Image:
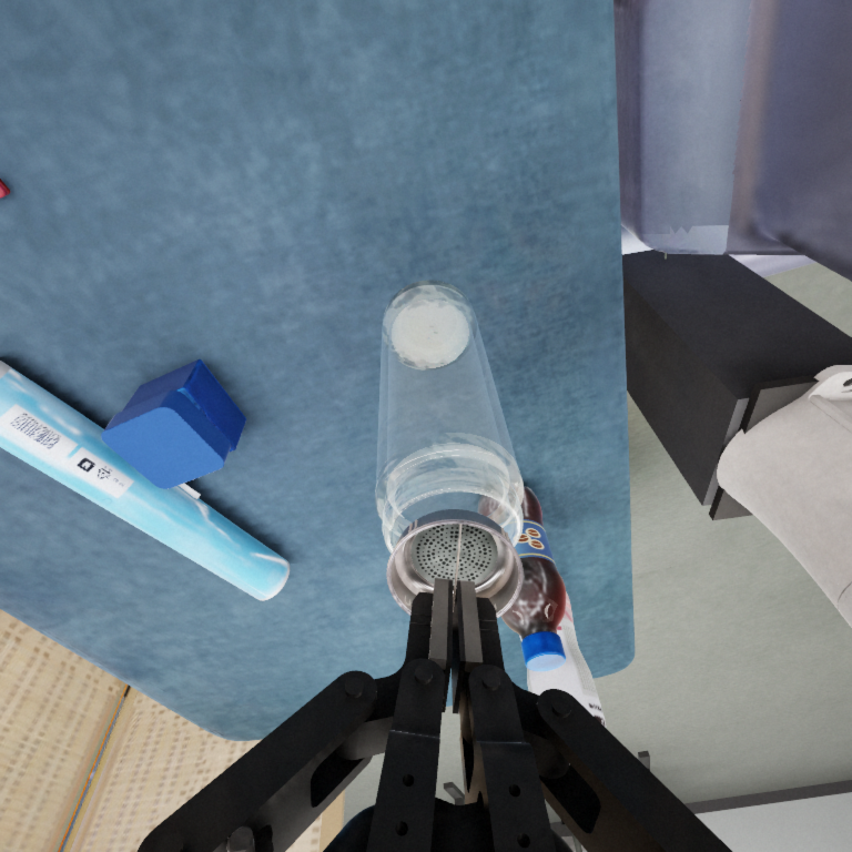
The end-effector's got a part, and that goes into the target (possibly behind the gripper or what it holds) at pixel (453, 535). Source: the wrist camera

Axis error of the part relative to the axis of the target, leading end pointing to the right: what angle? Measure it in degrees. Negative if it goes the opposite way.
3.4
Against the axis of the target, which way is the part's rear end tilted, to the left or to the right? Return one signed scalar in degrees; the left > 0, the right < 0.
3.4
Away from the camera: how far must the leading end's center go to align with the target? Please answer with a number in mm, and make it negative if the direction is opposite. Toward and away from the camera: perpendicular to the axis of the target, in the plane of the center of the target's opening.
0.1
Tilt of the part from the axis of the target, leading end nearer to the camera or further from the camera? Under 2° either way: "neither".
Further
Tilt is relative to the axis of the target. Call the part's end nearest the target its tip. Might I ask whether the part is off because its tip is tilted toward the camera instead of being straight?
No
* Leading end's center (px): (453, 553)
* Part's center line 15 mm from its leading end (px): (454, 578)
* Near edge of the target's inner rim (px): (448, 493)
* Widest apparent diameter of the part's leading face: 106 px
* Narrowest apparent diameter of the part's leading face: 87 px
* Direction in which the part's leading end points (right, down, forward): [0.04, -0.39, 0.92]
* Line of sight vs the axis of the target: 52.7°
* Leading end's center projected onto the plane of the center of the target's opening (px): (451, 535)
